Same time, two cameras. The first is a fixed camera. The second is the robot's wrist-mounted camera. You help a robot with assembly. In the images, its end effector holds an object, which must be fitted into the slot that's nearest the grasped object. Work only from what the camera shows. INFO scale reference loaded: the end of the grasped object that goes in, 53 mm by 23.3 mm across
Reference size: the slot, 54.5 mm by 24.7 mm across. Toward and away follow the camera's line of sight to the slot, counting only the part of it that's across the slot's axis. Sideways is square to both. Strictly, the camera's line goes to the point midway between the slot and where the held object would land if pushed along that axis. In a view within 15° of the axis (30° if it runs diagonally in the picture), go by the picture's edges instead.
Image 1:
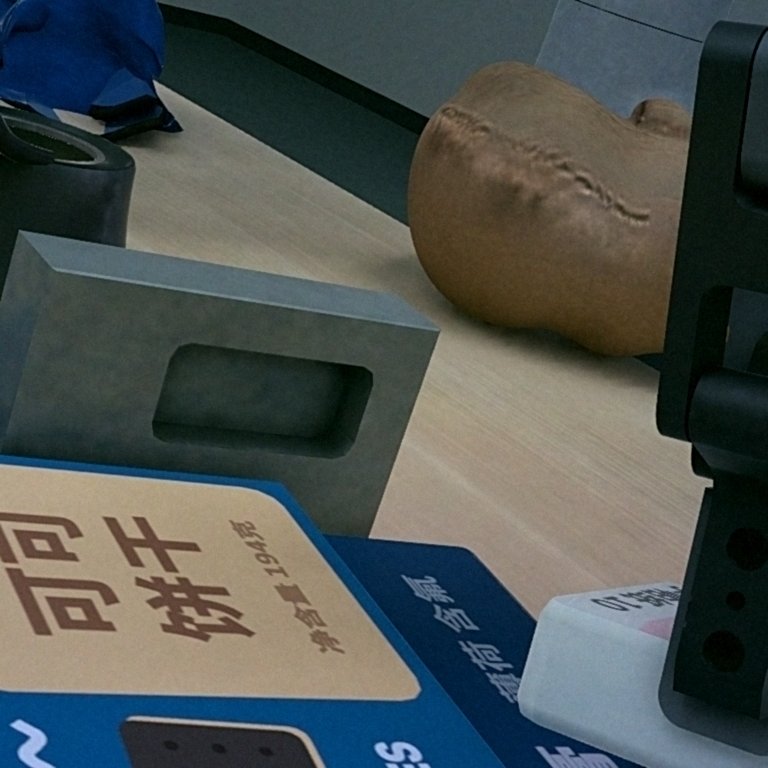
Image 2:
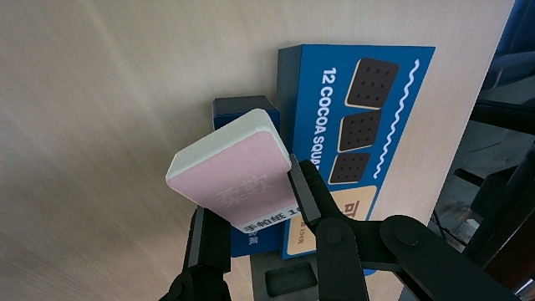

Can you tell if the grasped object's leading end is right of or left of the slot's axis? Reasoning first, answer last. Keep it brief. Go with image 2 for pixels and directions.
Leading end at (276, 210), slot at (290, 278)
Gap along the axis ≈ 110.9 mm
Pushed straight in, it lands at (279, 286)
Its miss has a component of 10.8 px left
Scale that way ≈ 0.95 px/mm
Offset = 10.8 / 0.95 = 11.4 mm
Answer: Left

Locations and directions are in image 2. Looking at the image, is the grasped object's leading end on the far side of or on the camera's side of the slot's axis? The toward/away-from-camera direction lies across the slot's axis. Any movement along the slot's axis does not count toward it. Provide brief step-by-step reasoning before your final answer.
Image 2: leading end at (276, 210), slot at (290, 278)
Image 1: leading end at (585, 640), slot at (266, 403)
Let g be the gap along the axis, d the offset away from image 2's camera, and s the offset to the right in image 2
s ≈ -11.4 mm
In image 2 it looks 39.0 mm out along the axis: 0.42 g + 0.9 d + 0.05 s = 39.0
In image 1 it looks 71.4 mm out along the axis: 0.58 g + 0.24 d - 0.78 s = 71.4
Solving: g = 111.0 mm, d = -7.8 mm
Answer: Camera's side

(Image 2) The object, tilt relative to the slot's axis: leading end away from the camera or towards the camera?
Away

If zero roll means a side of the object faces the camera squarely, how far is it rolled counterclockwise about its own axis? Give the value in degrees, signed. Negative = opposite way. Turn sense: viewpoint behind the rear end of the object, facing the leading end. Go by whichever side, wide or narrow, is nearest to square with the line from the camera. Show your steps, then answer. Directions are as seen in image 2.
Across its leading end, its midline runs from (247, 221) to (308, 197)
Square to the camera, that would run from (251, 234) to (300, 187)
So it's rolled about 25° clockwise
Answer: -25

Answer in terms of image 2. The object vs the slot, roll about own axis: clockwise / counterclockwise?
Clockwise

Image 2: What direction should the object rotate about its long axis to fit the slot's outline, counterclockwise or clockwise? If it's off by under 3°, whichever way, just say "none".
Counterclockwise

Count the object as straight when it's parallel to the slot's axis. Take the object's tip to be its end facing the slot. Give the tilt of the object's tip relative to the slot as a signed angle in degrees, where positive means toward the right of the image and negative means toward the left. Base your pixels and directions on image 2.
+21°

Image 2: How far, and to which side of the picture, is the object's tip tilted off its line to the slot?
21° to the right
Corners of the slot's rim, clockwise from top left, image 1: (175, 340), (379, 368), (348, 460), (145, 440)
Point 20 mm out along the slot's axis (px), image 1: (302, 440)
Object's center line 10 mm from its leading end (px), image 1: (633, 660)
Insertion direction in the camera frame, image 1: [-0.47, -0.41, 0.79]
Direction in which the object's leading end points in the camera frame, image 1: [-0.80, -0.28, 0.52]
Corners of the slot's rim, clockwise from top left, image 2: (263, 271), (309, 260), (319, 285), (267, 298)
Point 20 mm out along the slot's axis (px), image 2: (290, 267)
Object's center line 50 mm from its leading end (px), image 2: (241, 168)
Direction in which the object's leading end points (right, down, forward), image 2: [0.42, 0.68, 0.60]
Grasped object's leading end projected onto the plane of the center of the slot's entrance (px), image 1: (320, 391)
